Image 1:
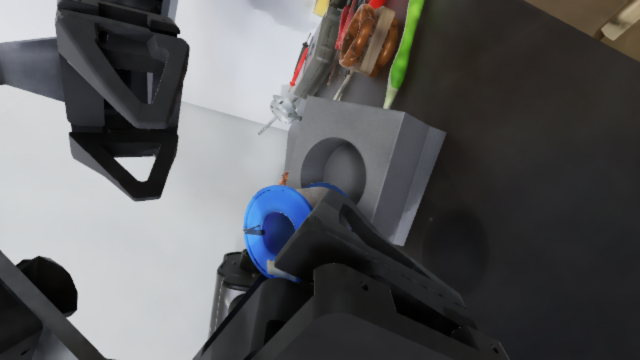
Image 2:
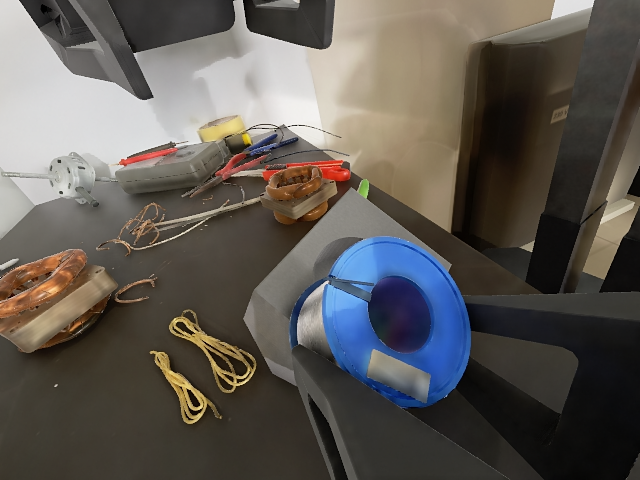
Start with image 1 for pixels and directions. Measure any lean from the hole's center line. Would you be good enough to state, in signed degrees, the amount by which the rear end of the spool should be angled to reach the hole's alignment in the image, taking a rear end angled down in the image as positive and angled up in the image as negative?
-5°
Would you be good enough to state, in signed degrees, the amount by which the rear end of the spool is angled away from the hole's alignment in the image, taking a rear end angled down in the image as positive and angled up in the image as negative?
+5°
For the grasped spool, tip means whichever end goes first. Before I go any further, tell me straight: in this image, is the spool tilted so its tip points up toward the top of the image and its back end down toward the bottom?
Yes
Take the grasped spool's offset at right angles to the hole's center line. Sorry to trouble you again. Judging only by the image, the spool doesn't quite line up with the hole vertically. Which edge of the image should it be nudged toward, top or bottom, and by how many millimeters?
Top, 26.4 mm
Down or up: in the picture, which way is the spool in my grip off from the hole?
down
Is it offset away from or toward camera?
Away
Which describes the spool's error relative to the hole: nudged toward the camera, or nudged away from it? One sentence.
It's nudged away from the camera.
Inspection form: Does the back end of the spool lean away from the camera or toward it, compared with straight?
The back end leans 3° toward the camera.
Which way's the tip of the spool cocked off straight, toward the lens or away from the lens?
Away
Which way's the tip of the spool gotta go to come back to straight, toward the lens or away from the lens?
Toward
